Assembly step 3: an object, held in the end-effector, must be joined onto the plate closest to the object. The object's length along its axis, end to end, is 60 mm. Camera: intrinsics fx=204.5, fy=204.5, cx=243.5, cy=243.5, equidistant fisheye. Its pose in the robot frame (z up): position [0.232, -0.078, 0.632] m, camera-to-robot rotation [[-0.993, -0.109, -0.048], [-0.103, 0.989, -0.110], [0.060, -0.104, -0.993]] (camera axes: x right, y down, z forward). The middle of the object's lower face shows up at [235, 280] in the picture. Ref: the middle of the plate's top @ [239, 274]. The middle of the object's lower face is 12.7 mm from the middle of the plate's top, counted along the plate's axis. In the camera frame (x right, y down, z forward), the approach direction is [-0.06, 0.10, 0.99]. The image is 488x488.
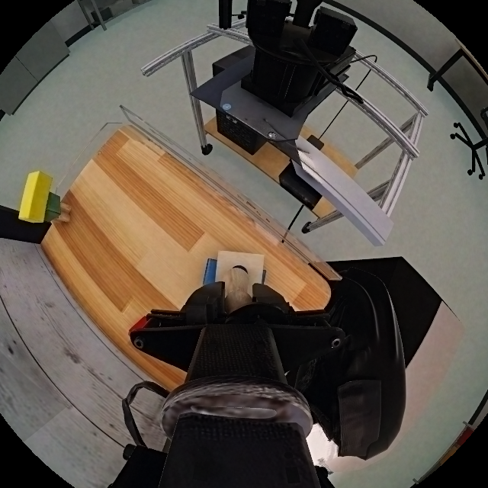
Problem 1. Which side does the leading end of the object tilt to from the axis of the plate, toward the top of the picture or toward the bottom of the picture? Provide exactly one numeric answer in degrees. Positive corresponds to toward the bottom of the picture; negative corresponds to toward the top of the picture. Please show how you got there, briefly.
Leading end at [235, 280]
50 mm back along its center line: [238, 304]
If it were straight, that would be at [237, 285]
The difference has a component of 19.1 px toward the bottom of the picture
At about 1.48 px/mm, that's 19.1 / 1.48 = 12.9 mm
Its back end leans asin(12.9 / 50) = 15° that way, so its leading end points toward the top of the picture
Answer: -15
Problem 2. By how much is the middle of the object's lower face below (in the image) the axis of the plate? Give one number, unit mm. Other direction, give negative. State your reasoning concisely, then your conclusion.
Leading end at [235, 280], plate at [239, 274]
Gap along the axis ≈ 12.7 mm
Pushed straight on, it lands at [235, 279]
Its miss has a component of 4.8 px toward the bottom of the picture
Scale that way ≈ 1.04 px/mm
Offset = 4.8 / 1.04 = 4.6 mm
Answer: 4.6
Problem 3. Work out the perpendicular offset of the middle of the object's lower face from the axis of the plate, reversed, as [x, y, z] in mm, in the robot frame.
[-3.0, -5.0, 0.0]
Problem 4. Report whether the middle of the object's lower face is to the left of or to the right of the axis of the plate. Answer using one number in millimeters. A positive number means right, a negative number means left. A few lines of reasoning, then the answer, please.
Leading end at [235, 280], plate at [239, 274]
Gap along the axis ≈ 12.7 mm
Pushed straight on, it lands at [235, 279]
Its miss has a component of 3.6 px left
Scale that way ≈ 1.04 px/mm
Offset = 3.6 / 1.04 = 3.5 mm
Answer: -3.5
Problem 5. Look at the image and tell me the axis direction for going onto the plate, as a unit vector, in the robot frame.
[0.00, 0.00, -1.00]
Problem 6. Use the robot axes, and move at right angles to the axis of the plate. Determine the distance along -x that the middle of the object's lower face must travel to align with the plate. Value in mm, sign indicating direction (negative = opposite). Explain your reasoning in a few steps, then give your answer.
Move right ≈ 3.5 mm, along [-0.99, -0.10, 0.00]
Move toward the bottom of the picture ≈ -4.6 mm, along [-0.10, 0.99, 0.00]
x: 3.5 × -0.99 + -4.6 × -0.1 = -3.0 mm
Answer: 3.0
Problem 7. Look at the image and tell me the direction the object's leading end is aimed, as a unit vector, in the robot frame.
[0.04, -0.25, -0.97]
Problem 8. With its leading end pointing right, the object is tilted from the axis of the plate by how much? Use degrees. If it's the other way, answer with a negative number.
-1
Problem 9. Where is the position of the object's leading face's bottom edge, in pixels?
[235, 292]
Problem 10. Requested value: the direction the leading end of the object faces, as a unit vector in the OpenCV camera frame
[-0.07, -0.16, 0.99]
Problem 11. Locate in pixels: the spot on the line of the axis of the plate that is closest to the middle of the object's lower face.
[239, 275]
